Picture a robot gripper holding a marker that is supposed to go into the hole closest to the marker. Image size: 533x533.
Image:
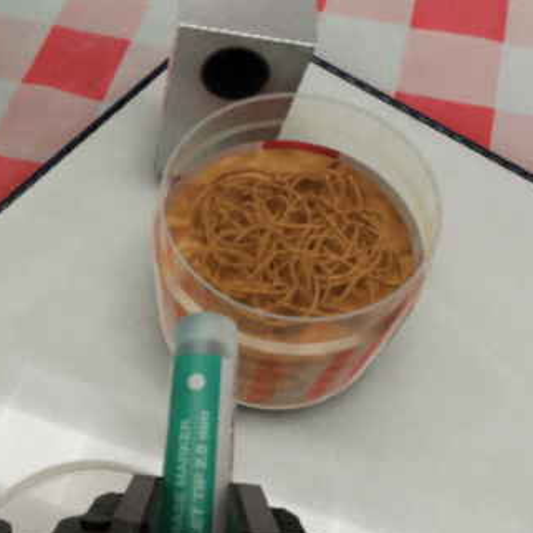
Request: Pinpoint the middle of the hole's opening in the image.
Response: (234, 74)

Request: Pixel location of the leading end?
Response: (207, 322)

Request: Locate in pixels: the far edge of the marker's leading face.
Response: (206, 334)

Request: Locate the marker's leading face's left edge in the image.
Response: (177, 320)

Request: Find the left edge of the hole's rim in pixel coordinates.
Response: (203, 74)

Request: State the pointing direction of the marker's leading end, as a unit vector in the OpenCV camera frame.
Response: [0.11, -0.90, 0.41]

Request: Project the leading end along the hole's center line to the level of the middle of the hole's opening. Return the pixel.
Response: (227, 64)

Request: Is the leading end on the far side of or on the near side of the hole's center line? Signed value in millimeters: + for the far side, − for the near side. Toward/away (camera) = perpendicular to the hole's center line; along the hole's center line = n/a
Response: -4.1

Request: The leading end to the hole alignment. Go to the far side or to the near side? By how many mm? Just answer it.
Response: Far side, 4.1 mm

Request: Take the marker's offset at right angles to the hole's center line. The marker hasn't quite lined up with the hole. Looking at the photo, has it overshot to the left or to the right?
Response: It has overshot to the left.

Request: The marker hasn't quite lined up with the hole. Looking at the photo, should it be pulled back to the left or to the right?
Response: It should be pulled back to the right.

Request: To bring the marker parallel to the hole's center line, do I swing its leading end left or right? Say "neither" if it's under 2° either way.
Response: neither

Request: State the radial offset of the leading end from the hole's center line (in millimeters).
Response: 4.9 mm
